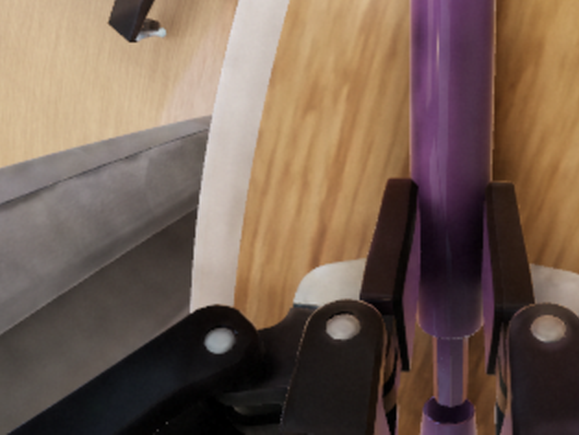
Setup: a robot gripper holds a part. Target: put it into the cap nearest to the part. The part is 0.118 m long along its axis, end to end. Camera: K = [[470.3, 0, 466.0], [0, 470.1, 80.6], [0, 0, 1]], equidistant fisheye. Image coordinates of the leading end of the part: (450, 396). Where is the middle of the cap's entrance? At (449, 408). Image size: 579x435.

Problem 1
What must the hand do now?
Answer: Move the part 2.0 mm away from the camera. Then push it straight in.

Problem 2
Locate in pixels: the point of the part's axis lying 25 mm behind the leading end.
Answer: (450, 326)

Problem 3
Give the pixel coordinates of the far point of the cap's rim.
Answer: (449, 394)

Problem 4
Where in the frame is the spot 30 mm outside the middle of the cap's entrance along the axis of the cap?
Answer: (451, 327)

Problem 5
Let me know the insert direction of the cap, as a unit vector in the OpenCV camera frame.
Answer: [-0.03, 1.00, 0.07]

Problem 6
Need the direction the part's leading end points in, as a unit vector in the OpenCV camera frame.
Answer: [-0.01, 1.00, 0.08]

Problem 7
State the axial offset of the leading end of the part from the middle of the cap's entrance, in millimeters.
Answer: 7.1

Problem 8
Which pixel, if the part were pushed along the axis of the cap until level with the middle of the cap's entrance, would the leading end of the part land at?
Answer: (450, 413)
